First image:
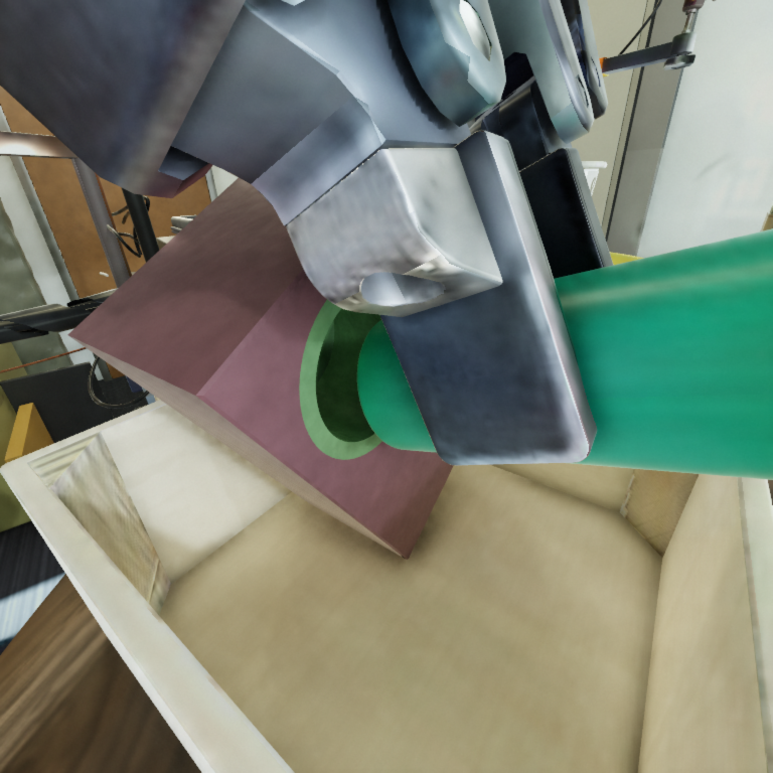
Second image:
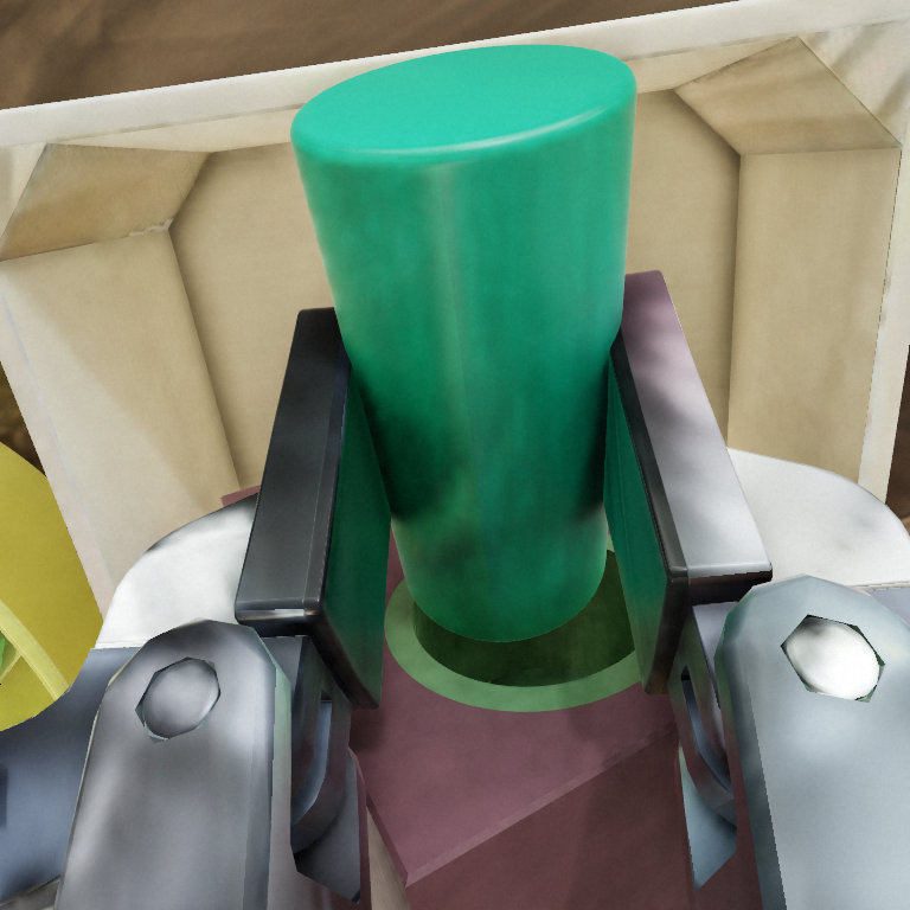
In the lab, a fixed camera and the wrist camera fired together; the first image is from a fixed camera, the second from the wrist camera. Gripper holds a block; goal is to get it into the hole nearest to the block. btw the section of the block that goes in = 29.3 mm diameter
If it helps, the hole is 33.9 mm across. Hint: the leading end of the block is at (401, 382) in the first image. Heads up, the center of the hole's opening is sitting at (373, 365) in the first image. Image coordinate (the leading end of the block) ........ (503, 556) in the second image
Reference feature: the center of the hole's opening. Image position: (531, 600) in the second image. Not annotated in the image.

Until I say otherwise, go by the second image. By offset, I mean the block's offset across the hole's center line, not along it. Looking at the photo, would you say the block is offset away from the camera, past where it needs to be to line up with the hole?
Yes
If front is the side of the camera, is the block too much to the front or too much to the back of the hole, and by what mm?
Too much to the back, 4.1 mm.
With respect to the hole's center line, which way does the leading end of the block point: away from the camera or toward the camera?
Away
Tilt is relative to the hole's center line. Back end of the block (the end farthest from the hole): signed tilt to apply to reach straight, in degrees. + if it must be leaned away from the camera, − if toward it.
19°
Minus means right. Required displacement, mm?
-3.3 mm
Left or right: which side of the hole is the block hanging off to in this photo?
left
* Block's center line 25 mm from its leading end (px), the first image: (513, 372)
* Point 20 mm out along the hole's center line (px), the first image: (458, 389)
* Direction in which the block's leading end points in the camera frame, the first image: [-0.75, 0.06, 0.66]
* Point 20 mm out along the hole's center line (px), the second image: (519, 471)
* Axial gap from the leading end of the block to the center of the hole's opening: 5.0 mm
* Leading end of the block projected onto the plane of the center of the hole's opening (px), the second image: (506, 585)
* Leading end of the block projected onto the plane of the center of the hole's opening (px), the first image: (383, 377)
